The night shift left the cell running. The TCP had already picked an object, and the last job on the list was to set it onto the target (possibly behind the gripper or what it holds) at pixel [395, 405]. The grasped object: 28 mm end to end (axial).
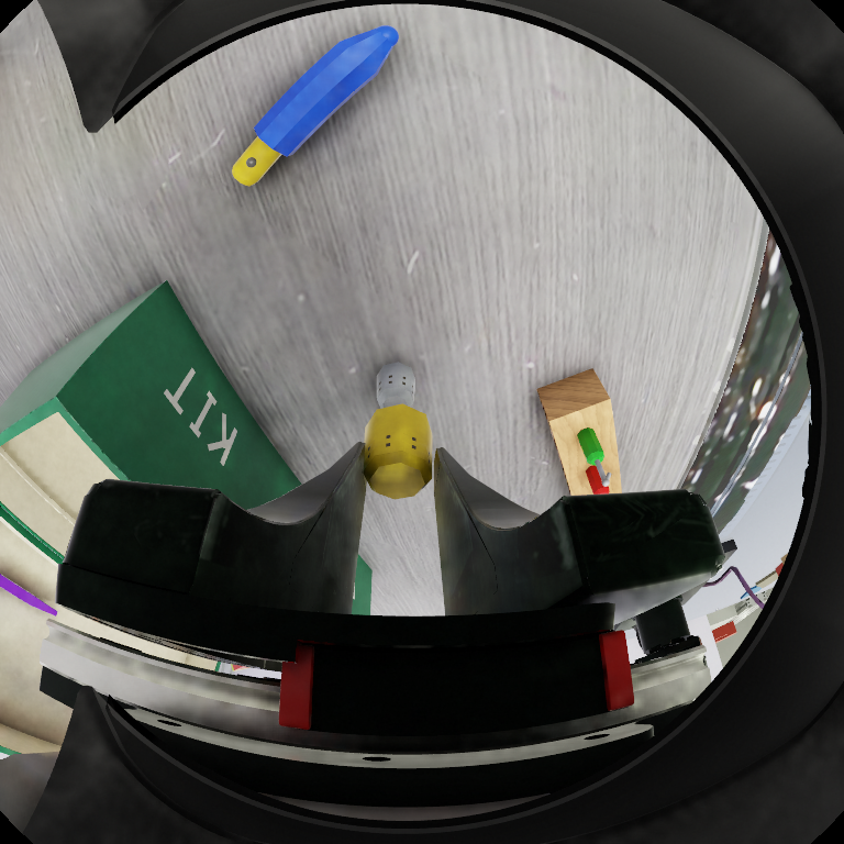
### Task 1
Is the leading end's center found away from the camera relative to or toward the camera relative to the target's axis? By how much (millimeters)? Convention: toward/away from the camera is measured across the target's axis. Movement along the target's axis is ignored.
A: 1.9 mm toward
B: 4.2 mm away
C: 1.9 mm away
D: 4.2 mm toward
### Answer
D
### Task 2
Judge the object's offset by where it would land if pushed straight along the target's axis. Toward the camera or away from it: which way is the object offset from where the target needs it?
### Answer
Toward
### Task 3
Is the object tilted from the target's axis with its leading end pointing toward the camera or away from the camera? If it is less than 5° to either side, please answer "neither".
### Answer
neither
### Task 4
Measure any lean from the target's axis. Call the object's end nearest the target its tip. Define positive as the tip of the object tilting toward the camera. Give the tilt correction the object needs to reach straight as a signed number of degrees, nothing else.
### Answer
4
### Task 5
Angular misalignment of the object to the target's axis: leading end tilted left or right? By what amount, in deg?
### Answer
0°
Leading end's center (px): (398, 430)
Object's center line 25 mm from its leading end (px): (397, 475)
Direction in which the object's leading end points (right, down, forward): [-0.03, -0.63, 0.77]
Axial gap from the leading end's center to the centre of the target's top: 20.0 mm
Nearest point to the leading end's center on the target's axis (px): (394, 437)
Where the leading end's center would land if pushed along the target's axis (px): (399, 398)
